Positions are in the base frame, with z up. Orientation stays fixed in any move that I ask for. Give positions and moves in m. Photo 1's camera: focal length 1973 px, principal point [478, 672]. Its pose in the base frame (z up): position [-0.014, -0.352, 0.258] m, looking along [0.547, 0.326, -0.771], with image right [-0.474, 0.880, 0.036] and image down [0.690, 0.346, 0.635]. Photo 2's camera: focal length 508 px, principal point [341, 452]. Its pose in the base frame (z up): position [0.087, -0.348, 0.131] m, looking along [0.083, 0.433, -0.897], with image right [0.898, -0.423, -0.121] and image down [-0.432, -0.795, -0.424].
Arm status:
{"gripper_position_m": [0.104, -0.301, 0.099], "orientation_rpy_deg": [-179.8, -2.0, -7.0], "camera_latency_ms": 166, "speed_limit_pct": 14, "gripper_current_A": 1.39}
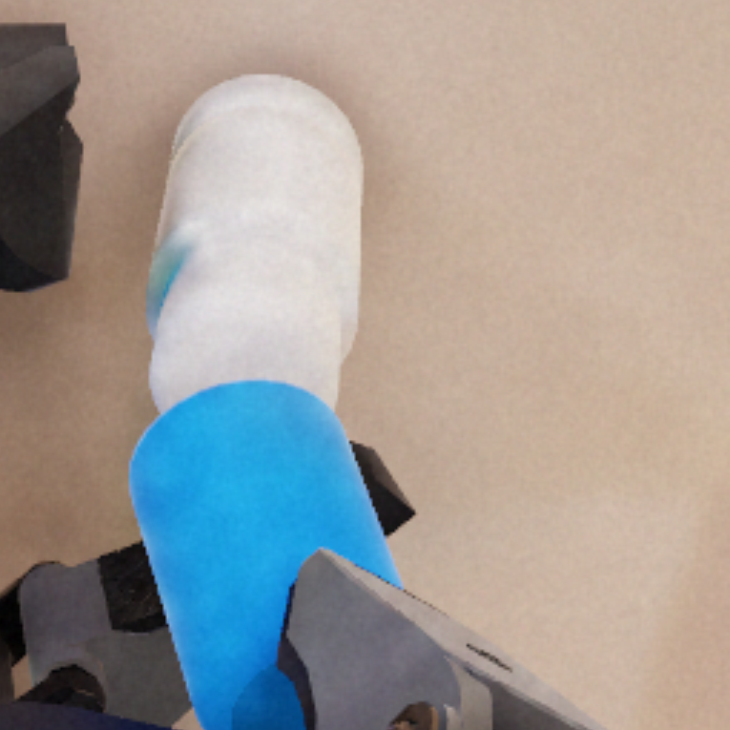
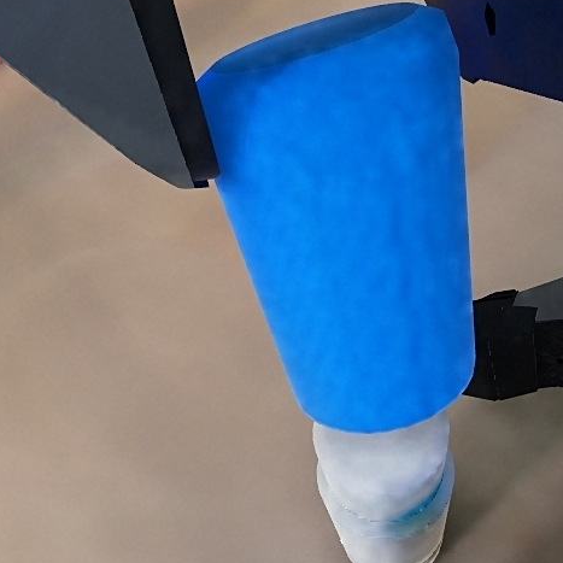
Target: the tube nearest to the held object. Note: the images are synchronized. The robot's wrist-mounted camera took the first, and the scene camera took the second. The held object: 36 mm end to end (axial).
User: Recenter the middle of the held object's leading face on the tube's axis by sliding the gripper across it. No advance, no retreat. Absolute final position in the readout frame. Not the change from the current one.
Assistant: [0.103, -0.302, 0.099]
